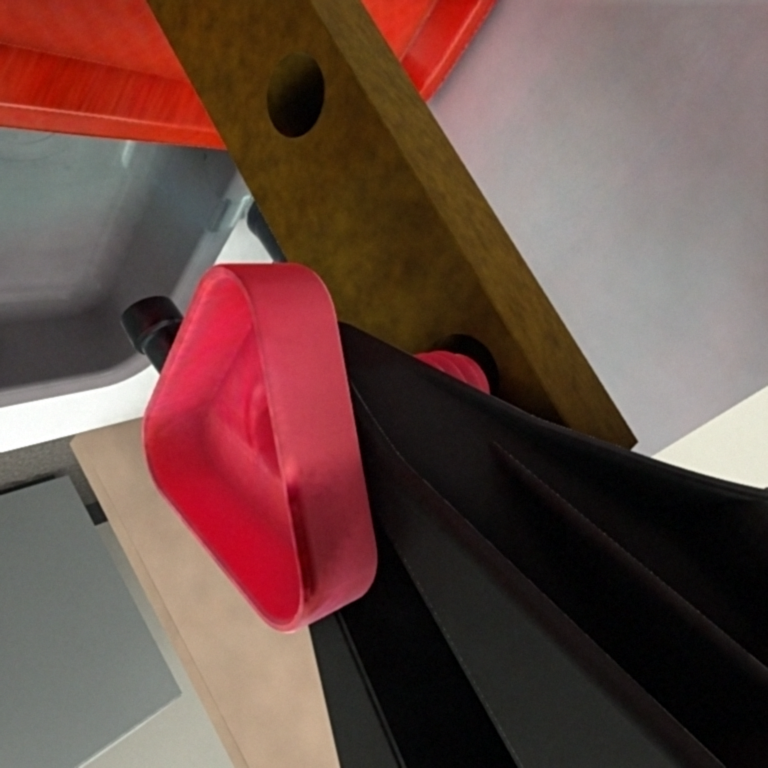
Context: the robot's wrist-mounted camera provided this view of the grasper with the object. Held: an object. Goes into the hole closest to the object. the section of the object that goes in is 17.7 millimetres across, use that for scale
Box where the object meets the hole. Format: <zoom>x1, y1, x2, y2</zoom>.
<zoom>80, 180, 490, 590</zoom>
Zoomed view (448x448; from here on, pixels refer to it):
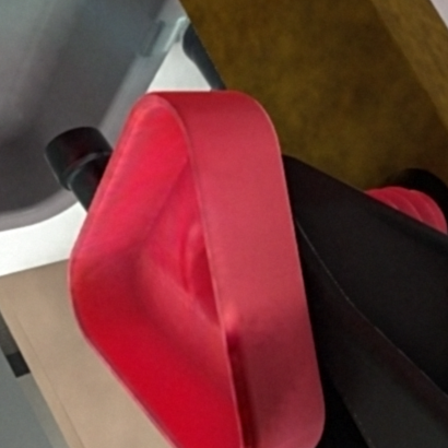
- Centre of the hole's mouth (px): [413, 215]
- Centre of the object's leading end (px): [417, 230]
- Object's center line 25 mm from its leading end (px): [320, 254]
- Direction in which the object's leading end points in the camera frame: [0.72, -0.15, 0.68]
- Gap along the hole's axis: 3.3 mm
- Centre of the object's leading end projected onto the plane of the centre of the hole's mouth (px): [425, 227]
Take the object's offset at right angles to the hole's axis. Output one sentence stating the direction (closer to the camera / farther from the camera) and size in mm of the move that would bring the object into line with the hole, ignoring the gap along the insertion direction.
Move it 1.7 mm farther from the camera.
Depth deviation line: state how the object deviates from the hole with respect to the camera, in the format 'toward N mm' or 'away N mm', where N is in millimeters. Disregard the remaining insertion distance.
toward 1.7 mm
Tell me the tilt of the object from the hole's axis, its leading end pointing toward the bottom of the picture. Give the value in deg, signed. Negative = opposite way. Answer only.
4
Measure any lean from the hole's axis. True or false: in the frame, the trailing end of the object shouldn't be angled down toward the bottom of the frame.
False
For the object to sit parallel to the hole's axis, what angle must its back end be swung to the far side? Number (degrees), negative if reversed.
-10
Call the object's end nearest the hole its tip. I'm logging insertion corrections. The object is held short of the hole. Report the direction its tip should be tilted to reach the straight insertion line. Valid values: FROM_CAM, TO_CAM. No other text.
FROM_CAM
